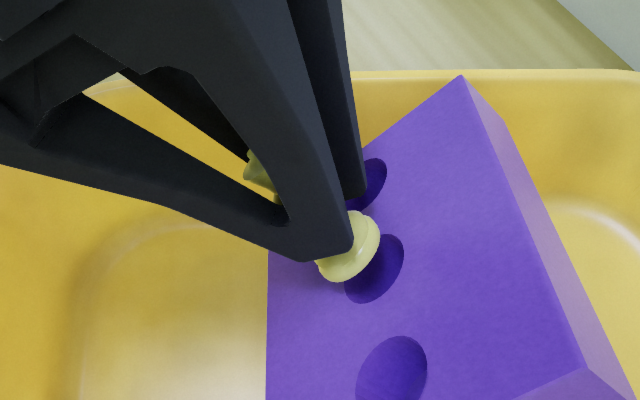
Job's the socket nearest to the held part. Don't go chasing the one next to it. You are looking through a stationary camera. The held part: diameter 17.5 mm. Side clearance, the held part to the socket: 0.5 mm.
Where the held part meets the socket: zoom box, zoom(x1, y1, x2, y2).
zoom(190, 80, 460, 350)
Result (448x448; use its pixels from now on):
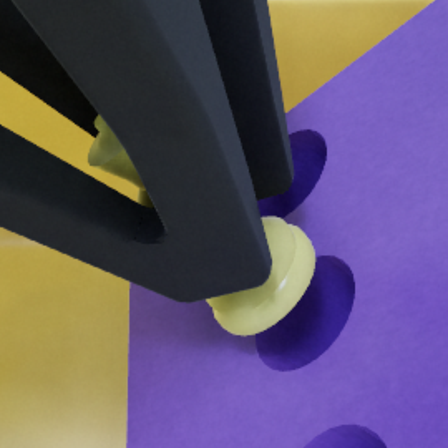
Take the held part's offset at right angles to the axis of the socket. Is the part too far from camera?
Yes
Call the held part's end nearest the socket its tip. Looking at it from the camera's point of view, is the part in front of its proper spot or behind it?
behind
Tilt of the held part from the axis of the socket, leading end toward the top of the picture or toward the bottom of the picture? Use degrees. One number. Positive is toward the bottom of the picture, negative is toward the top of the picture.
5
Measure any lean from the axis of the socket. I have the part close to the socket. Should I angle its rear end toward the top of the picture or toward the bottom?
Bottom
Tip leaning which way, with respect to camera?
Toward the camera.
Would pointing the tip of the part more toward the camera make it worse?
Yes
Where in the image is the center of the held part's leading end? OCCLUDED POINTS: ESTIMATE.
x=268, y=284
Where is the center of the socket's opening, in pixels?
x=303, y=312
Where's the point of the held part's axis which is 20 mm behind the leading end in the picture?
x=174, y=199
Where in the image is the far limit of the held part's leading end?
x=242, y=266
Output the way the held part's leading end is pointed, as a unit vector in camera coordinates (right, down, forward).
[0.65, 0.61, 0.45]
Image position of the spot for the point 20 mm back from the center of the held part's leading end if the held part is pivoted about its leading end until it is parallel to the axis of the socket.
x=168, y=212
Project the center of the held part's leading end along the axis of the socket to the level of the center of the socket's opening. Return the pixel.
x=295, y=304
